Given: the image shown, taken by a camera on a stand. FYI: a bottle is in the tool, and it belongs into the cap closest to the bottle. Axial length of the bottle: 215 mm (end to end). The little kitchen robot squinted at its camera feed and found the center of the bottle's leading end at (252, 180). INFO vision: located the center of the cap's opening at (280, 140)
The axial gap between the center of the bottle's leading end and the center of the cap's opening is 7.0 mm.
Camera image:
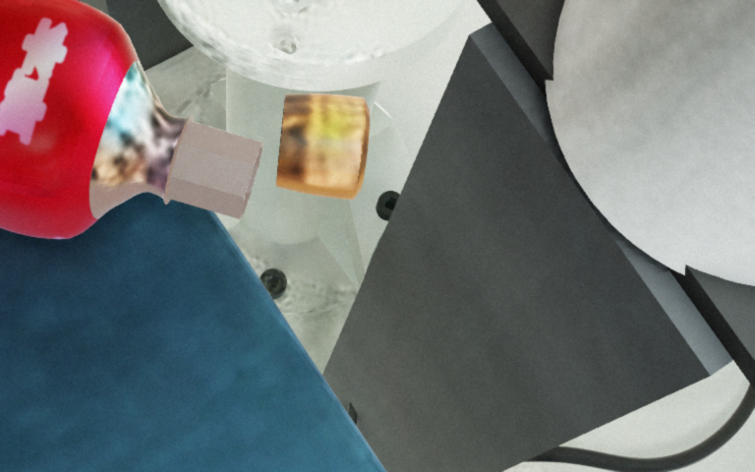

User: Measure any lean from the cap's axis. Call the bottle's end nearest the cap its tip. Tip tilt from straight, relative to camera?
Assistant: 4° toward the camera.
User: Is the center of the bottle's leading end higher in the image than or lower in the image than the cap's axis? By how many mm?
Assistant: Lower, 12.6 mm
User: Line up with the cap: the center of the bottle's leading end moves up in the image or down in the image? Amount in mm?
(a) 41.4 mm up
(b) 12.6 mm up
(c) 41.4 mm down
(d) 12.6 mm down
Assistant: b
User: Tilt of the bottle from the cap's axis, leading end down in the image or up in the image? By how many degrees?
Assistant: Down, 11 degrees
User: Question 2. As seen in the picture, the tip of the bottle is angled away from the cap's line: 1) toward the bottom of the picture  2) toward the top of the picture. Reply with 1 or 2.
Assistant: 1
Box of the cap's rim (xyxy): [276, 96, 285, 184]
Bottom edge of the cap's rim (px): (276, 184)
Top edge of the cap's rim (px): (285, 96)
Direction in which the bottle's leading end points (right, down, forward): [0.96, 0.29, 0.04]
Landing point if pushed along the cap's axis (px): (276, 183)
